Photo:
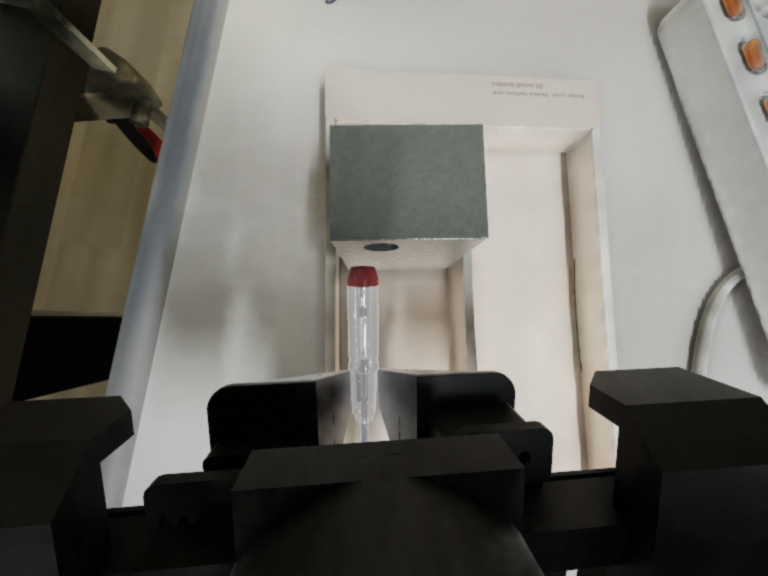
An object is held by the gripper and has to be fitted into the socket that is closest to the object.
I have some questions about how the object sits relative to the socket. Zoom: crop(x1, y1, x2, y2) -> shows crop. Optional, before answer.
crop(260, 230, 440, 410)
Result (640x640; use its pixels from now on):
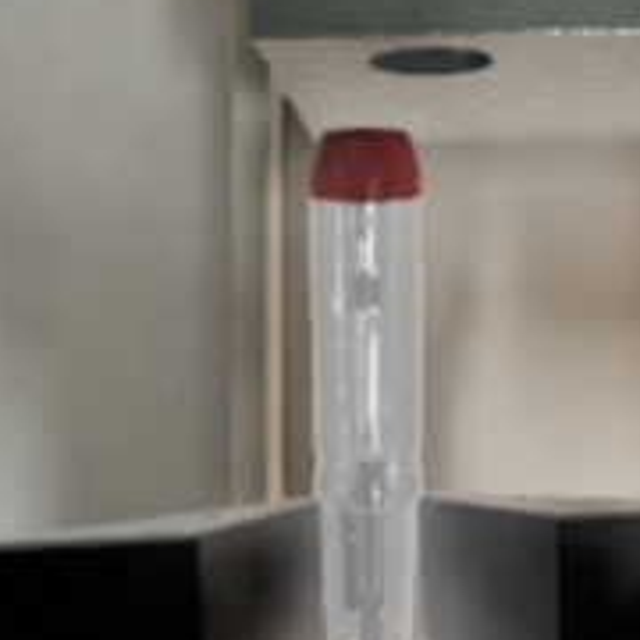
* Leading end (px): (364, 130)
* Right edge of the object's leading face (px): (411, 130)
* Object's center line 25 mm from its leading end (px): (366, 313)
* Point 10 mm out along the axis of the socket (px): (432, 138)
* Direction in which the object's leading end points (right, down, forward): [0.00, -0.99, -0.14]
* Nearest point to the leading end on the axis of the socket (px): (432, 123)
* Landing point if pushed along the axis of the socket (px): (364, 71)
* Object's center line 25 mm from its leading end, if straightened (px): (366, 318)
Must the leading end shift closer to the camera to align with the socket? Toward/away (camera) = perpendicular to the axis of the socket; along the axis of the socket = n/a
Yes
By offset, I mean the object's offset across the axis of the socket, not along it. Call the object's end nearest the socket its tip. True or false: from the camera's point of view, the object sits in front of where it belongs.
False
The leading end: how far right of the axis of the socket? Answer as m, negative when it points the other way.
-0.009
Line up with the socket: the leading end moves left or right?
Right
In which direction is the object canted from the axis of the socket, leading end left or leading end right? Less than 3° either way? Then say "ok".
ok
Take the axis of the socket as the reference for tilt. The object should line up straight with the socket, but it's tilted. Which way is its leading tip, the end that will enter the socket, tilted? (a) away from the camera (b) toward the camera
b
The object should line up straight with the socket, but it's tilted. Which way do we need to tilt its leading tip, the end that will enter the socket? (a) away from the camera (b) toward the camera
a
